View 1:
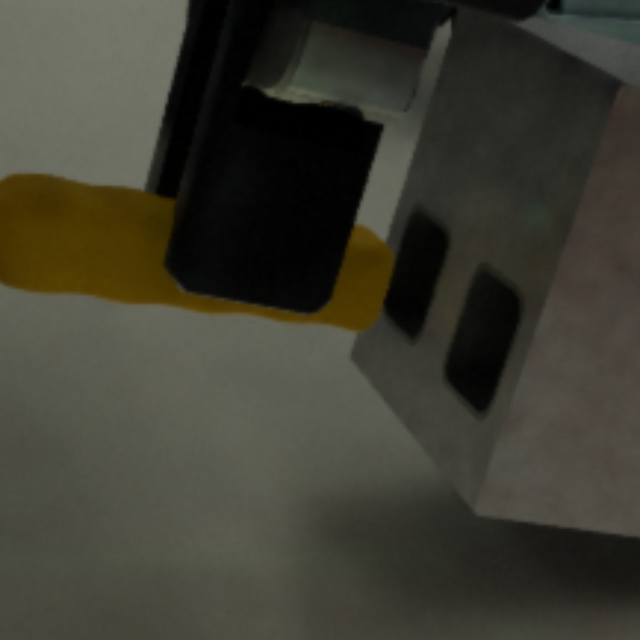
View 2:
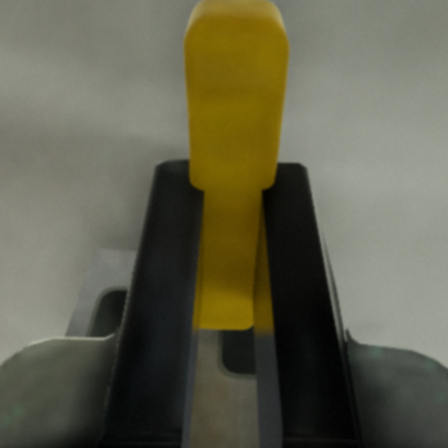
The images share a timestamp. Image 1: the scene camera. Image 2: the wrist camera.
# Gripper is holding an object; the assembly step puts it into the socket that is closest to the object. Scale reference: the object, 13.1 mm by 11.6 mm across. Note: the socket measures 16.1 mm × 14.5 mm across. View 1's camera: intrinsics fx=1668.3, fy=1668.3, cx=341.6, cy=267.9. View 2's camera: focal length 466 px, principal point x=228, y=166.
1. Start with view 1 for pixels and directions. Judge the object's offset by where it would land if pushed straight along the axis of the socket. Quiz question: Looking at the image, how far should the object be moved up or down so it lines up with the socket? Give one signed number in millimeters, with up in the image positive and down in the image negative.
+2 mm

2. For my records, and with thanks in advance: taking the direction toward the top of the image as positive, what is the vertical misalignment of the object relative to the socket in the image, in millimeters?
-2 mm

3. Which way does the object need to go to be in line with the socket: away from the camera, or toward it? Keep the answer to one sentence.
It needs to go away from the camera.

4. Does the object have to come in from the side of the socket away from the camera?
No

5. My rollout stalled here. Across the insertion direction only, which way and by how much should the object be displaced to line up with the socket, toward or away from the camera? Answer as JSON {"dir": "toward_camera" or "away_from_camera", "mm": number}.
{"dir": "away_from_camera", "mm": 7}

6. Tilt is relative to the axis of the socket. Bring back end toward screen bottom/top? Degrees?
Toward screen top, 2.5°

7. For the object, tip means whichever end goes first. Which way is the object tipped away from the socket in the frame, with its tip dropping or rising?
rising

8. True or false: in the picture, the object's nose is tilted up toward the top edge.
True

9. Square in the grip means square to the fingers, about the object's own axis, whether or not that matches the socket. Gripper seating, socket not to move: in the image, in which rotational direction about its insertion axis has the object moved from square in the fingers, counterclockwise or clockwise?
Clockwise

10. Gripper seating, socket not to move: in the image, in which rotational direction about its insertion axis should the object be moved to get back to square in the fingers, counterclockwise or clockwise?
Counterclockwise
